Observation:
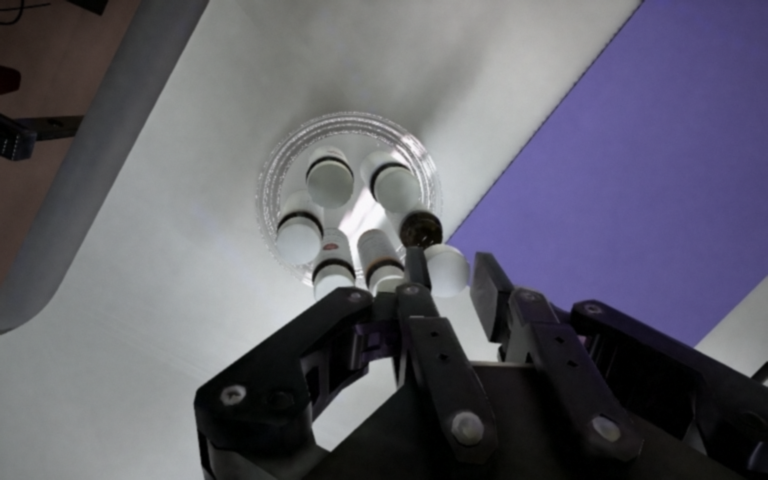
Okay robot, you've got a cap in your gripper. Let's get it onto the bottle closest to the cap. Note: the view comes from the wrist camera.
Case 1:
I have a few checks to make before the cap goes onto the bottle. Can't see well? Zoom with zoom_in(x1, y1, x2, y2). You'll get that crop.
zoom_in(380, 210, 490, 320)
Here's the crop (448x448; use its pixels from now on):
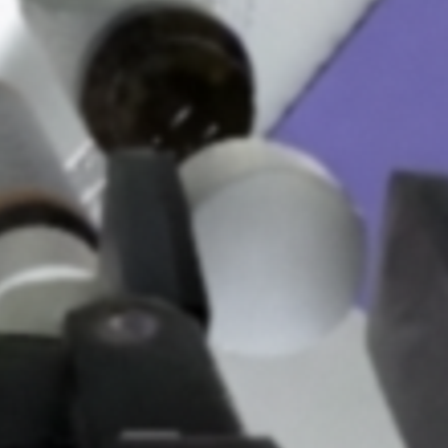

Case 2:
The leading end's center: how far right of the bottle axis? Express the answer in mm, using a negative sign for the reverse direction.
-0.4

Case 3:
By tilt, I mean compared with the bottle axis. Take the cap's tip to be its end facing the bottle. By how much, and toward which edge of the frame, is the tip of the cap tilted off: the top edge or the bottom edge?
6° toward the bottom edge

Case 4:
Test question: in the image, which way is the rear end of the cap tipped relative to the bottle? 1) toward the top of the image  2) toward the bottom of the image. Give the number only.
1

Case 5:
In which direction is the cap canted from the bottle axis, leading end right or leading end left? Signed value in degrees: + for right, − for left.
+3

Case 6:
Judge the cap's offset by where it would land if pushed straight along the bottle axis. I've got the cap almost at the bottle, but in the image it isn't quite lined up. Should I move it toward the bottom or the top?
top

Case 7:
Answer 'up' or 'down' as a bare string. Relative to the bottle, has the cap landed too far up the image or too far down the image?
down

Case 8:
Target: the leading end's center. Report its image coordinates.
(242, 226)

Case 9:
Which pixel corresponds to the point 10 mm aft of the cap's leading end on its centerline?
(264, 253)

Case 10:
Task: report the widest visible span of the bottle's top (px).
142 px

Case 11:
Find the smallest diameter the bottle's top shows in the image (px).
129 px

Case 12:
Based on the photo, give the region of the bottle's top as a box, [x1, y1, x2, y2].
[117, 48, 255, 182]

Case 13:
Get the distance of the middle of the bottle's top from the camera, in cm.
20.4 cm

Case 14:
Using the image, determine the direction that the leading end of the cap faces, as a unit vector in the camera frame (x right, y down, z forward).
[-0.10, -0.23, 0.97]

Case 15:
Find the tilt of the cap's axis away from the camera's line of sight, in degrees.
22°

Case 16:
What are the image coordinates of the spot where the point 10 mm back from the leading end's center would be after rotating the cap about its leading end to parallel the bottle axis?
(268, 261)

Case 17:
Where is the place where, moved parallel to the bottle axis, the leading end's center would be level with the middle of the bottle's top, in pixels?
(182, 146)
